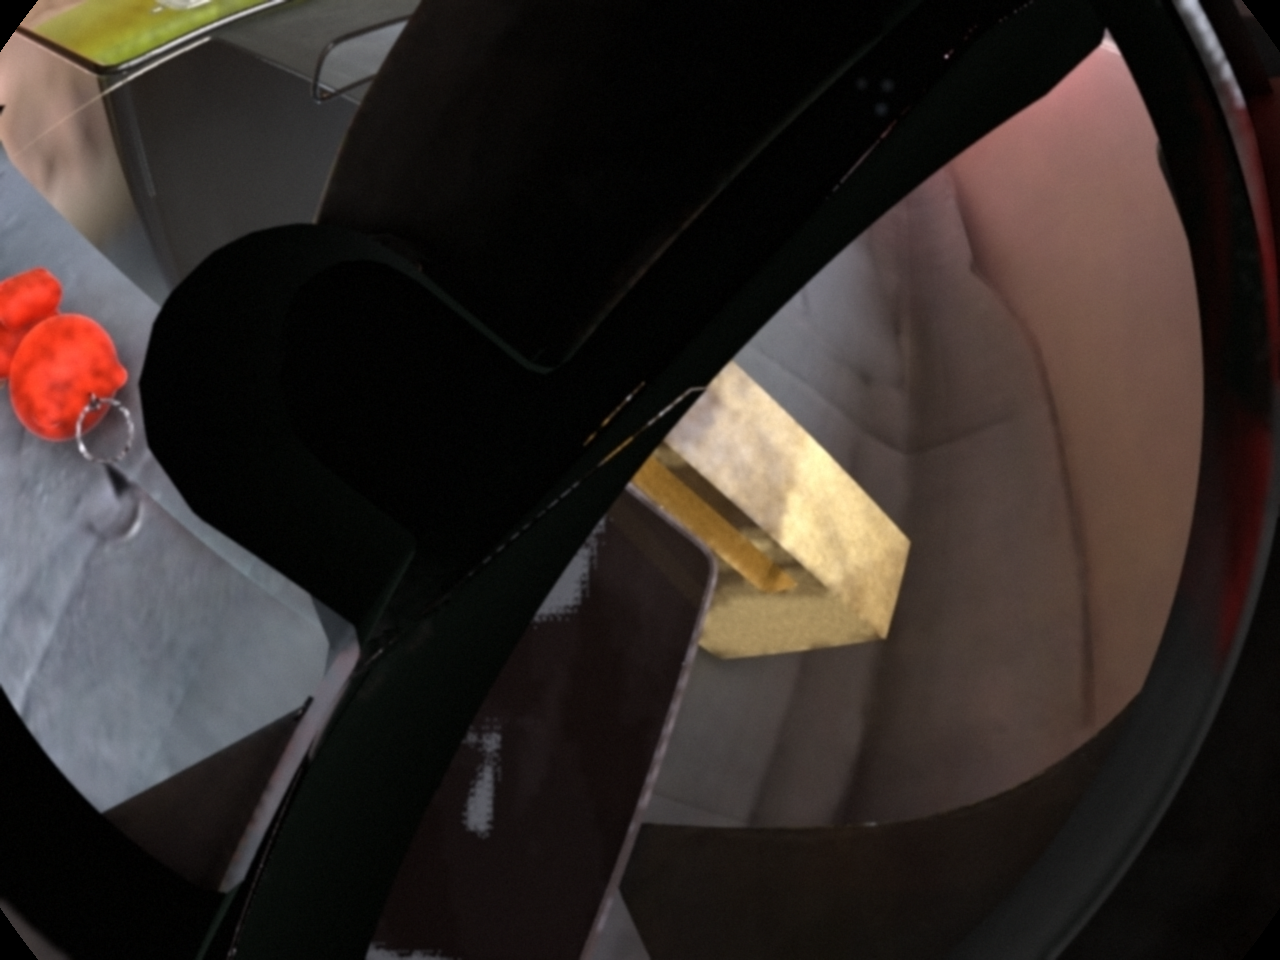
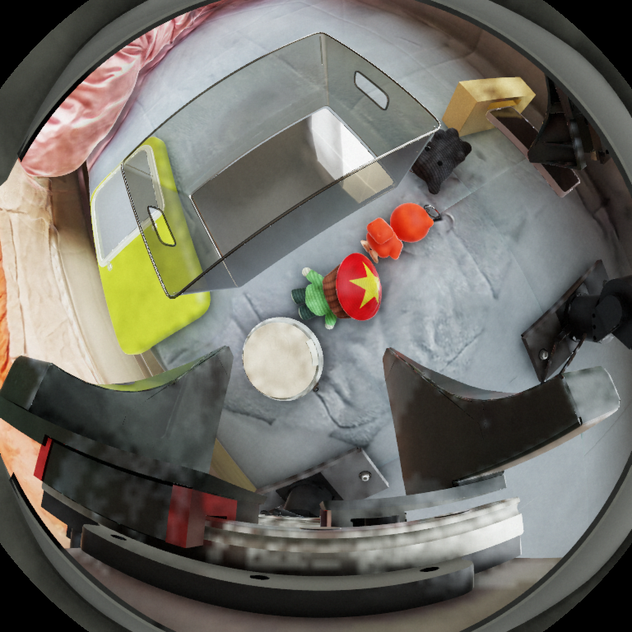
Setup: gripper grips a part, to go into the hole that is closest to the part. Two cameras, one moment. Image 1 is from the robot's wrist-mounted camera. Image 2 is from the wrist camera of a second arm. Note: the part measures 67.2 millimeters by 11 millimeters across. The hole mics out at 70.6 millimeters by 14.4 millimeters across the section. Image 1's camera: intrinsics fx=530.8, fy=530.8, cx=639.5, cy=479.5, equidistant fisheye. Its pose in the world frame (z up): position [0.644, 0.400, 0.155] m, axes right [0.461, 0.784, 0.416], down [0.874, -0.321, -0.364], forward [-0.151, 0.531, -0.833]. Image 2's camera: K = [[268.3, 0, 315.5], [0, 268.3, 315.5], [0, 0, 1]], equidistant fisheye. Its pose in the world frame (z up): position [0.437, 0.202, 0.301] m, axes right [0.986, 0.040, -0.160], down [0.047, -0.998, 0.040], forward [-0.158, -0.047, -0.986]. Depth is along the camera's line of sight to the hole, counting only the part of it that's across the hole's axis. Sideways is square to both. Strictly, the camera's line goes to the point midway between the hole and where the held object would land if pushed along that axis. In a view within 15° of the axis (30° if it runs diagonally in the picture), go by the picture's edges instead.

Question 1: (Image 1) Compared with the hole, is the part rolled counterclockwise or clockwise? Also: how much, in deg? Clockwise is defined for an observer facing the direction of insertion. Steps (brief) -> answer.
Across its leading end, its midline runs from (530, 416) to (704, 554)
Matched to the hole, that would run from (525, 423) to (712, 550)
So it's rolled about 6° clockwise
Final answer: clockwise, 6 degrees
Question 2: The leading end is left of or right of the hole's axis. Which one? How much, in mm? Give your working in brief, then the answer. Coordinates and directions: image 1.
Leading end at (623, 490), hole at (690, 511)
Gap along the axis ≈ 4.3 mm
Pushed straight in, it lands at (631, 478)
Its miss has a component of 68.0 px left
Scale that way ≈ 3.85 px/mm
Offset = 68.0 / 3.85 = 17.7 mm
Final answer: left, 17.7 mm
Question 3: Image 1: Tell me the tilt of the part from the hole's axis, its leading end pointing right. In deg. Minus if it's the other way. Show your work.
Leading end at (623, 490)
50 mm back along its center line: (545, 663)
If it were straight, that would be at (511, 651)
The difference has a component of 35.8 px right
At about 4.68 px/mm, that's 35.8 / 4.68 = 7.6 mm
Its back end leans asin(7.6 / 50) = 9° that way, so its leading end points left
Final answer: -9
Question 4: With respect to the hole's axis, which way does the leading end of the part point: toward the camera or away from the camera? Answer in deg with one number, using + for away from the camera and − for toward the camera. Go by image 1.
6
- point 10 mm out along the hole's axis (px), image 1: (673, 540)
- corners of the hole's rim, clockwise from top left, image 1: (597, 409), (799, 585), (765, 594), (575, 433)
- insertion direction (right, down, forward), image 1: [0.47, -0.70, 0.54]
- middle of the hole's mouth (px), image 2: (505, 103)
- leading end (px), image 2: (497, 110)
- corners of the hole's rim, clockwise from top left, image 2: (490, 103), (522, 99), (517, 104), (486, 109)
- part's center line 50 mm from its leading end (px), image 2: (525, 135)
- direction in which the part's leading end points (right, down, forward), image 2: [-0.52, -0.84, 0.19]
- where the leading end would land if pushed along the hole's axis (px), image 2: (495, 107)
